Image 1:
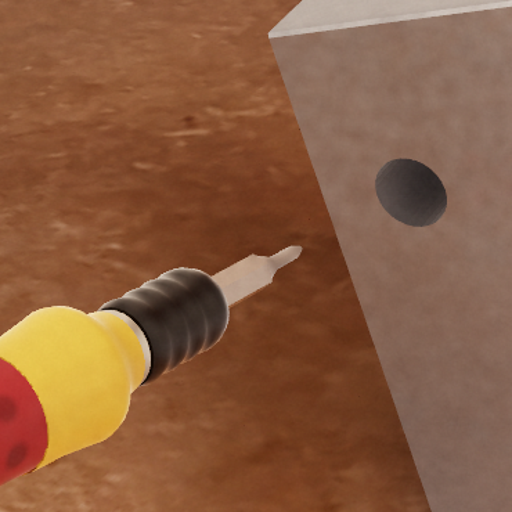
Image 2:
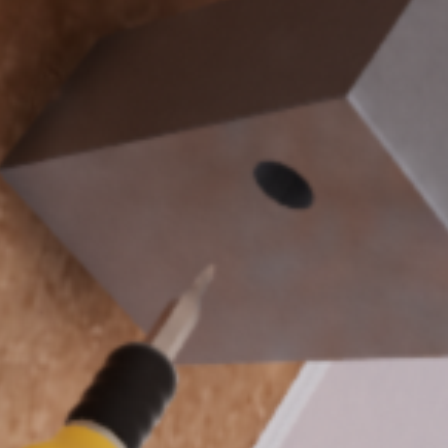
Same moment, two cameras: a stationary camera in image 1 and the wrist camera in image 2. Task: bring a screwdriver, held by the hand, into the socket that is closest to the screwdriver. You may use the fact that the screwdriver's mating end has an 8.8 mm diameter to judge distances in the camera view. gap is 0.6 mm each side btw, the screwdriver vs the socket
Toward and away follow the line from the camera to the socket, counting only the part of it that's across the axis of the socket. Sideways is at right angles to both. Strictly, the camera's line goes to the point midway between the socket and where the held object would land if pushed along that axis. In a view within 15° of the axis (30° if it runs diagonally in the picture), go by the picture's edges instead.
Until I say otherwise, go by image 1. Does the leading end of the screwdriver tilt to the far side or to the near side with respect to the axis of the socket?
far side
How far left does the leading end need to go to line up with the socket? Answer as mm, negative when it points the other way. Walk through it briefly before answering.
Leading end at (300, 248), socket at (410, 192)
Gap along the axis ≈ 20.7 mm
Pushed straight in, it lands at (371, 168)
Its miss has a component of 46.0 px left
Scale that way ≈ 7.83 px/mm
Offset = 46.0 / 7.83 = 5.9 mm
Final answer: -5.9
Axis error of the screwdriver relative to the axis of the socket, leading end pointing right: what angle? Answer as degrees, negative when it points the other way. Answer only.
13
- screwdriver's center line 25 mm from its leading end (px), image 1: (174, 317)
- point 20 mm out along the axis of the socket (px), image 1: (343, 272)
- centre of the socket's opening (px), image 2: (283, 185)
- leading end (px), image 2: (212, 266)
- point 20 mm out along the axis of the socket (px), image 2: (215, 286)
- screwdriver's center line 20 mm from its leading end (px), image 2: (148, 364)
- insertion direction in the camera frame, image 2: [0.52, -0.73, 0.46]
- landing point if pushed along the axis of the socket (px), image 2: (284, 160)
